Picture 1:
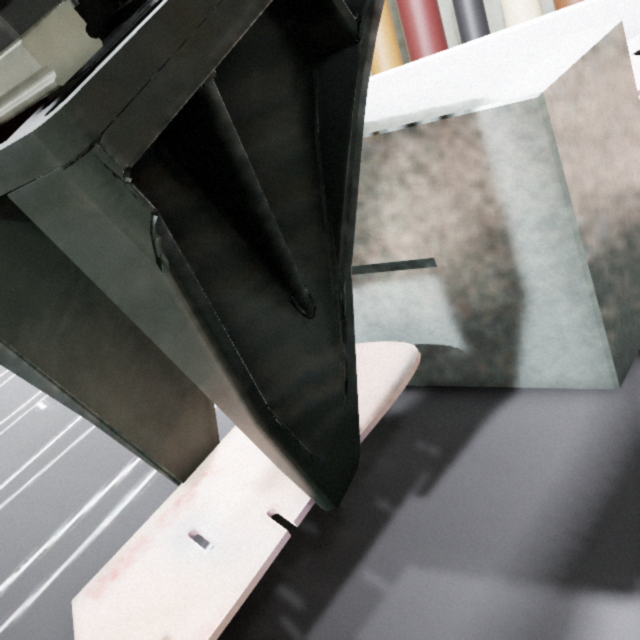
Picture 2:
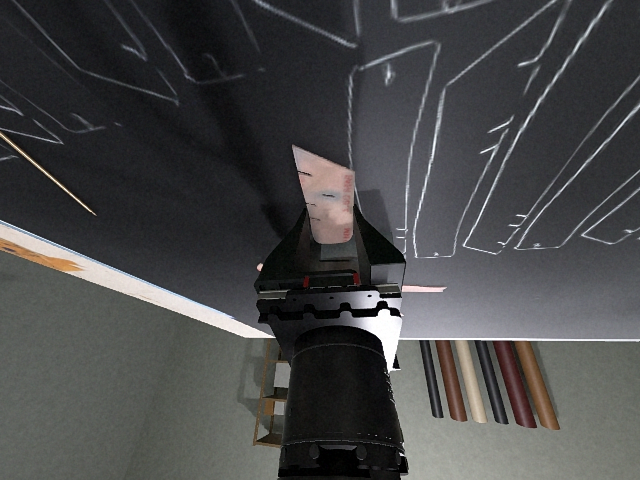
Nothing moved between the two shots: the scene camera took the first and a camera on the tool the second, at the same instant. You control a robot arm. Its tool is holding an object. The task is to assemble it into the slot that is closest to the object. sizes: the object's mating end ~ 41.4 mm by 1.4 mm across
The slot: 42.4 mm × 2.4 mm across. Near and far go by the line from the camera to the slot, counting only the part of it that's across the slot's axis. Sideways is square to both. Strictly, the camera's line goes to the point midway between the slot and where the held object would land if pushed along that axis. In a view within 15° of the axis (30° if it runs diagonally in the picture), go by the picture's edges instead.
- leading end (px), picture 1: (365, 345)
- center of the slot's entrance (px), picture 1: (362, 269)
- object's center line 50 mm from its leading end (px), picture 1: (250, 494)
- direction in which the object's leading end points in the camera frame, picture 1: [0.50, -0.58, 0.64]
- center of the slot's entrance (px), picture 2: (338, 260)
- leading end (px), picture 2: (334, 242)
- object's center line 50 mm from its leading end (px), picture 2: (327, 207)
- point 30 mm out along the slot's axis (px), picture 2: (334, 245)
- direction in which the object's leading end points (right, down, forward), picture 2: [0.18, 0.63, 0.76]
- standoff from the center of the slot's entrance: 13 mm
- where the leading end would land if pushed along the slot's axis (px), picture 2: (336, 249)
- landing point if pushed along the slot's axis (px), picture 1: (390, 318)

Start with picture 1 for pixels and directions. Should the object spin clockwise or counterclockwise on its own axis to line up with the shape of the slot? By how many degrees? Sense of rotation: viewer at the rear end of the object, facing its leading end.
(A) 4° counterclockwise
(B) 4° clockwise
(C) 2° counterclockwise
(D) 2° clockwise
B

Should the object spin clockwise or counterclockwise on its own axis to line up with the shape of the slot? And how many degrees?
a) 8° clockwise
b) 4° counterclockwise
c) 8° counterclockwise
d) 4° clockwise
d

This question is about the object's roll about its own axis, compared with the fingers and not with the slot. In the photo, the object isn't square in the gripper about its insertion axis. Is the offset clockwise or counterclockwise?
Clockwise

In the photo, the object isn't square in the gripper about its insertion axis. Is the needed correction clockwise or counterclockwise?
Counterclockwise

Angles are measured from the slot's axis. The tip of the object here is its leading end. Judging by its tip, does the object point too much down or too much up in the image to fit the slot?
up

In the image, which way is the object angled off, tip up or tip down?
Tip up

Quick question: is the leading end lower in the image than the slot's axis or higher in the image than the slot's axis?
lower

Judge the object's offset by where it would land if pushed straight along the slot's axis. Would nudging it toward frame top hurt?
No
